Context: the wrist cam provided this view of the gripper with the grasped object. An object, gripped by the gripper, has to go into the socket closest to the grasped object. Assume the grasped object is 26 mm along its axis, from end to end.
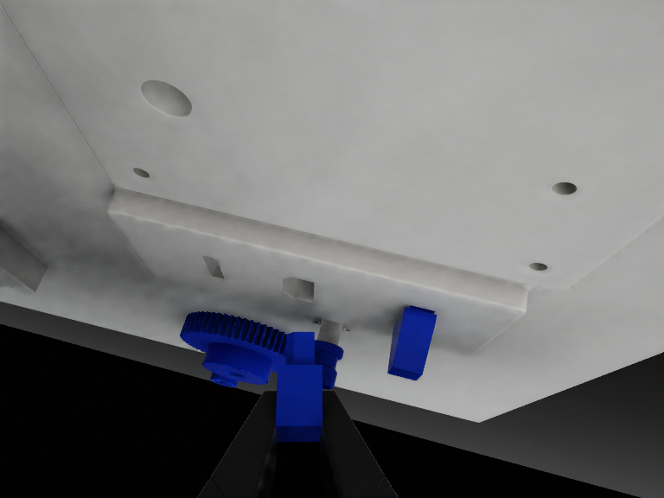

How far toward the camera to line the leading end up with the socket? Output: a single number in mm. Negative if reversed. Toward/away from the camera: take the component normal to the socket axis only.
-1

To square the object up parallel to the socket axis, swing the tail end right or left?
left

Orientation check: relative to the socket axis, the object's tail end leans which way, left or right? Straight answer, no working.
right

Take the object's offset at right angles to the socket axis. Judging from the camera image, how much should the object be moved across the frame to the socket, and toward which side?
5 mm toward the left

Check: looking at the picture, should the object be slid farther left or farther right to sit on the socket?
Farther left

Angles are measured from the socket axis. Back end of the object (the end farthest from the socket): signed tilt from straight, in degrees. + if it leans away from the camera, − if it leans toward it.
-7°

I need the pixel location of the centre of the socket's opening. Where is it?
(297, 289)

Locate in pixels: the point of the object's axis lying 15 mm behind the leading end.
(299, 392)

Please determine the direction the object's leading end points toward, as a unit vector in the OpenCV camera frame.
[-0.02, -0.86, 0.51]

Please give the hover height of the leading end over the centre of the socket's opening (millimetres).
16

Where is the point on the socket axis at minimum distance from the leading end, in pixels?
(283, 338)

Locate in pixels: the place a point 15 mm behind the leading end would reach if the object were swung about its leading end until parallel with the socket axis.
(286, 392)
